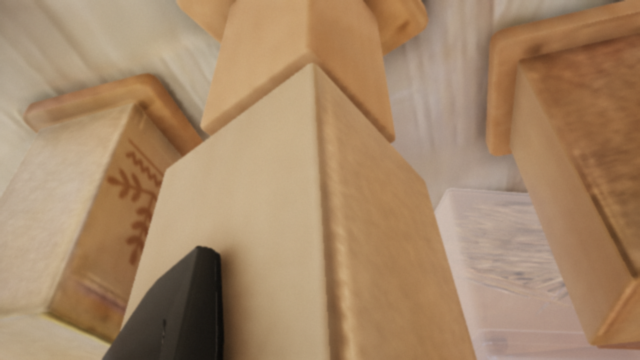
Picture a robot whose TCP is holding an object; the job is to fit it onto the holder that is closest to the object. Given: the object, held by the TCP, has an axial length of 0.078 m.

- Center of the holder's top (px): [299, 135]
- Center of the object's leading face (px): [300, 176]
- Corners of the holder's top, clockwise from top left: [196, 128], [308, 45], [399, 141], [293, 196]
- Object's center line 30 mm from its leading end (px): [302, 297]
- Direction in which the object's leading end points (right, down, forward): [-0.05, -0.73, 0.68]
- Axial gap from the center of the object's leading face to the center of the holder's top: 4 mm
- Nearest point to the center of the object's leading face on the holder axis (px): [299, 149]
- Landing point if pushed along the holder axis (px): [300, 161]
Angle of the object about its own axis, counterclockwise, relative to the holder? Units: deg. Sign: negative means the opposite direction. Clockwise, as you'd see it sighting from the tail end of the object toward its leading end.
-1
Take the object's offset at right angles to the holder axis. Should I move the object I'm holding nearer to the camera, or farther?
I should move it nearer.
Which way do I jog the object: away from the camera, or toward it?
toward
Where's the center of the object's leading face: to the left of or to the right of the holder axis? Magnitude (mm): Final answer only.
0 mm
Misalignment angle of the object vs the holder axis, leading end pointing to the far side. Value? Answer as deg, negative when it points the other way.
3
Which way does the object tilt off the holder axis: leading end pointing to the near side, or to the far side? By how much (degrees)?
Far side, 3°
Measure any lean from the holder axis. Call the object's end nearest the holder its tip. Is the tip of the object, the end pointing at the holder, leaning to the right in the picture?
No
